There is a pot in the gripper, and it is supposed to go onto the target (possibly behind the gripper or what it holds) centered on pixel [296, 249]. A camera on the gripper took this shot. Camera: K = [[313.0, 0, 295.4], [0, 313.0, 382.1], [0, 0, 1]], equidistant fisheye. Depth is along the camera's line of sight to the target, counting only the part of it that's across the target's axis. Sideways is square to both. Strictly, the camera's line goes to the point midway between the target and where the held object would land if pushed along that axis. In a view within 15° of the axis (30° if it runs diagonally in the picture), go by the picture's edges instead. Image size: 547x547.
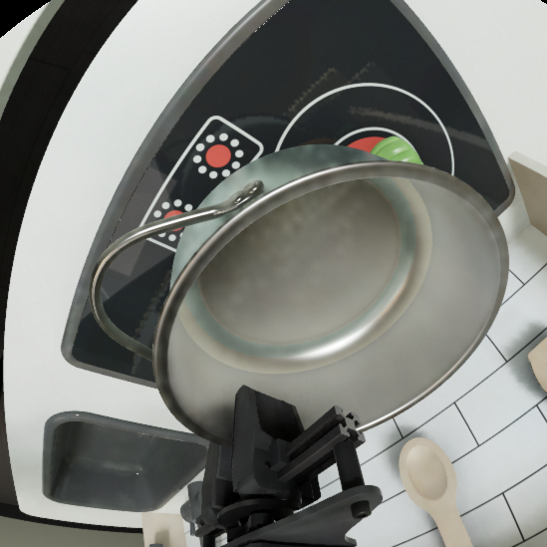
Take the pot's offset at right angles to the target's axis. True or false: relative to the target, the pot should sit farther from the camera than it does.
True
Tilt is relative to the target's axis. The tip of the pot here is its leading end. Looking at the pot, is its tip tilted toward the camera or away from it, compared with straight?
toward
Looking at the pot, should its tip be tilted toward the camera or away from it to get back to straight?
away
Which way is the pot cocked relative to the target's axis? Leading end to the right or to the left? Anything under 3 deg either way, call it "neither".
neither
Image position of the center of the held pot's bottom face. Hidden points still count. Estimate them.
(306, 268)
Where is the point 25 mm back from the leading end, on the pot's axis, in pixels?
(328, 305)
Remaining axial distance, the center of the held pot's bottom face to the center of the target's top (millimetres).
39.0 mm
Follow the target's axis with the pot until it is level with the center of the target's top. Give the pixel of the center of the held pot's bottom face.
(284, 231)
